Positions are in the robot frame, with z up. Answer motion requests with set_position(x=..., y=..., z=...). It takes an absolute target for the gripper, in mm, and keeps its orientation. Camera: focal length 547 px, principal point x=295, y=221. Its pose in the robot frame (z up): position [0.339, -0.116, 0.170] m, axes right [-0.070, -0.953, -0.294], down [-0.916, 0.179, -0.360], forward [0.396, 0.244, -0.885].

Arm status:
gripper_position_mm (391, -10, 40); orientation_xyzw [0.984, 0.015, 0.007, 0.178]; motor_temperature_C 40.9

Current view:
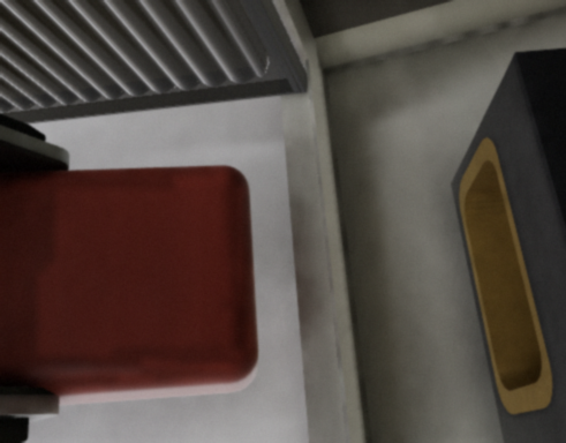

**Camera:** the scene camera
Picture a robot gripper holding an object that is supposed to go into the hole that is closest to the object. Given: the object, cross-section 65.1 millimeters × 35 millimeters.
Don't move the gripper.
set_position(x=391, y=-10, z=40)
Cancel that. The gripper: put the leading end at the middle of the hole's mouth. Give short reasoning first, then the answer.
Now at (391, -10, 40)
Move by (-5, -71, -22)
x: 391 - 5 = 386
y: -10 - 71 = -81
z: 40 - 22 = 18
=> set_position(x=386, y=-81, z=18)
